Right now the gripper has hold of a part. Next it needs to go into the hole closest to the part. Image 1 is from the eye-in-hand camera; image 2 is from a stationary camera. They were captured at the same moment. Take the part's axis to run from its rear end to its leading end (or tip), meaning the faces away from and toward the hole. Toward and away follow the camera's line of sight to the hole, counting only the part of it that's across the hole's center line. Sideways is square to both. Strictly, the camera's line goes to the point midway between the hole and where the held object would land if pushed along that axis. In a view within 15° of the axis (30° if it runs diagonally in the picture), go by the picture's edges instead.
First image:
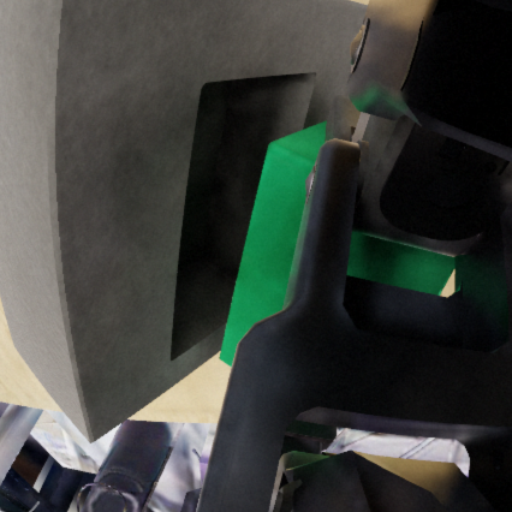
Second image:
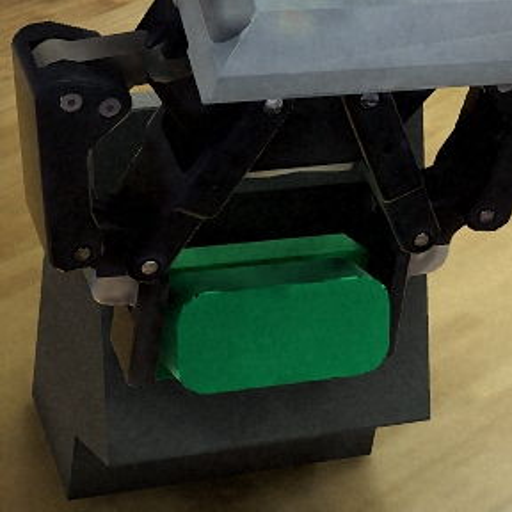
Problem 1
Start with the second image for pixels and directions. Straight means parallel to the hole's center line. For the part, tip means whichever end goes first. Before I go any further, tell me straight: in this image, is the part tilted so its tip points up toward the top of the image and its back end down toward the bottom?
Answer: Yes
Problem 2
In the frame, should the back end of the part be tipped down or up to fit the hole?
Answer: up
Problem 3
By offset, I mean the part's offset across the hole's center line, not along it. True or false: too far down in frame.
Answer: True
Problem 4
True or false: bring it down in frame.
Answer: False
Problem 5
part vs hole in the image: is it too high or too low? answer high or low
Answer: low
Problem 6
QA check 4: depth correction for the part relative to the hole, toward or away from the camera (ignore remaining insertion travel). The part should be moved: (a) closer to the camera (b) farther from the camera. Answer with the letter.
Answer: b
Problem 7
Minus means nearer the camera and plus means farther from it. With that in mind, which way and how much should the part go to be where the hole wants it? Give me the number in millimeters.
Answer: +0.9 mm
